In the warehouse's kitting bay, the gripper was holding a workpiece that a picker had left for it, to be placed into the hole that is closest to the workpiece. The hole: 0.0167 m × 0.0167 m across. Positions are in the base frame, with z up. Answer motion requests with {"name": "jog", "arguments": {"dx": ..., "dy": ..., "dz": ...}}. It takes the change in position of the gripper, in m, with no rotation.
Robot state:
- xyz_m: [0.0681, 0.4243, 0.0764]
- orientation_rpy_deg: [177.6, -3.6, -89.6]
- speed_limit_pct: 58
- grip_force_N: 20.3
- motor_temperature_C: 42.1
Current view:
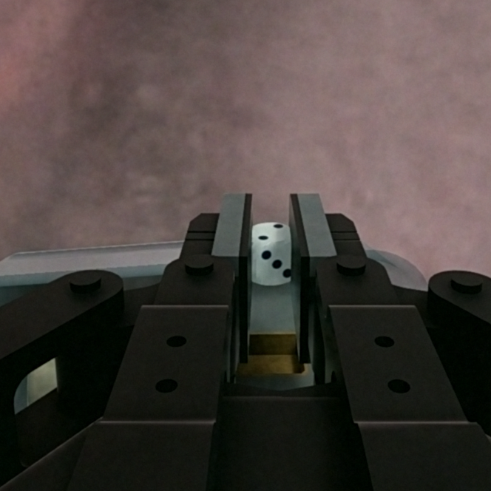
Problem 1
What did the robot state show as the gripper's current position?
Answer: [0.0681, 0.4243, 0.0764]
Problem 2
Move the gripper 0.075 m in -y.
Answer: {"name": "jog", "arguments": {"dx": 0.0000, "dy": -0.0750, "dz": 0.0000}}
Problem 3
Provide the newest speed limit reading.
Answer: 58%
